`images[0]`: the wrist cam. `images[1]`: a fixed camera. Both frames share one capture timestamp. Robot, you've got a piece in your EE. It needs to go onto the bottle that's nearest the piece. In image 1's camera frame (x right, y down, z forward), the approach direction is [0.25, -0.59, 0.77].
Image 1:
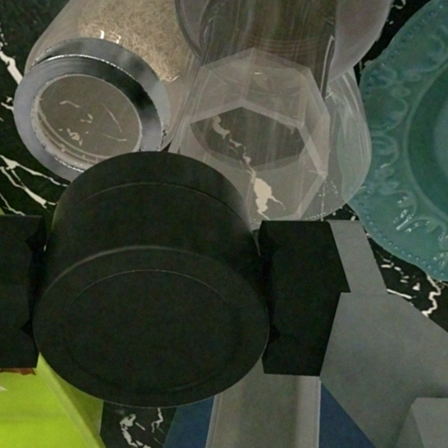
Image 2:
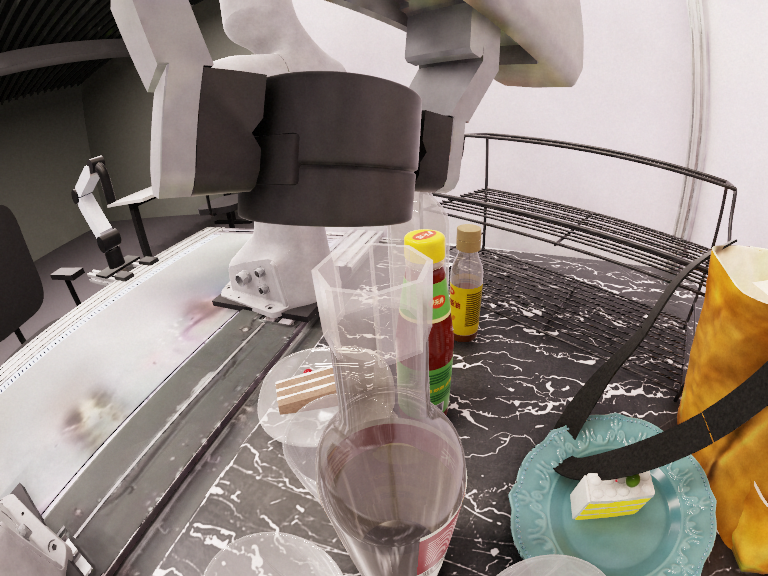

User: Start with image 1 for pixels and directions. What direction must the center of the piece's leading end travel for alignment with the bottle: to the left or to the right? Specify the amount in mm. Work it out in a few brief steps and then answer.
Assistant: Leading end at (151, 231), bottle at (242, 169)
Gap along the axis ≈ 16.7 mm
Pushed straight on, it lands at (171, 173)
Its miss has a component of 68.0 px to the left
Scale that way ≈ 5.47 px/mm
Offset = 68.0 / 5.47 = 12.4 mm
Answer: 12.4 mm right

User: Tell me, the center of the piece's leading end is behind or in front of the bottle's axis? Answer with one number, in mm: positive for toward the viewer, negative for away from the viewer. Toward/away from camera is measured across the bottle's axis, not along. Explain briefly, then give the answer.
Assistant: Image 1: leading end at (151, 231), bottle at (242, 169)
Image 2: leading end at (325, 213), bottle at (372, 265)
Let g be the gap along the axis, d the offset away from image 1's camera, and s the offset to the right in image 1
s ≈ -12.4 mm
In image 1 it looks 13.2 mm out along the axis: 0.59 g + 0.8 d + 0.07 s = 13.2
In image 2 it looks 10.6 mm out along the axis: 0.91 g - 0.37 d + 0.21 s = 10.6
Solving: g = 16.7 mm, d = 5.3 mm
Answer: -5.3

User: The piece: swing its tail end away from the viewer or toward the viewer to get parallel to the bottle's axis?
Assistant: away

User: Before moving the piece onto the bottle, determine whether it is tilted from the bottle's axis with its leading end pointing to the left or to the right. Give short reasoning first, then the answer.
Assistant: Leading end at (151, 231)
20 mm back along its center line: (150, 320)
If it were straight, that would be at (121, 321)
The difference has a component of 28.1 px to the right
At about 6.89 px/mm, that's 28.1 / 6.89 = 4.1 mm
Its tail end leans asin(4.1 / 20) = 12° that way, so its leading end points to the left
Answer: left
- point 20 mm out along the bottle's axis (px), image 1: (227, 243)
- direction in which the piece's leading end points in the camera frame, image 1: [0.04, -0.57, 0.82]
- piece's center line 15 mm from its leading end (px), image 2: (329, 135)
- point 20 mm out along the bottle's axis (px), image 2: (365, 182)
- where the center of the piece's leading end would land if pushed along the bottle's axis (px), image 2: (335, 289)

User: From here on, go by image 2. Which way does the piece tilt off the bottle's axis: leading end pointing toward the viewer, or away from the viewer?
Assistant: toward
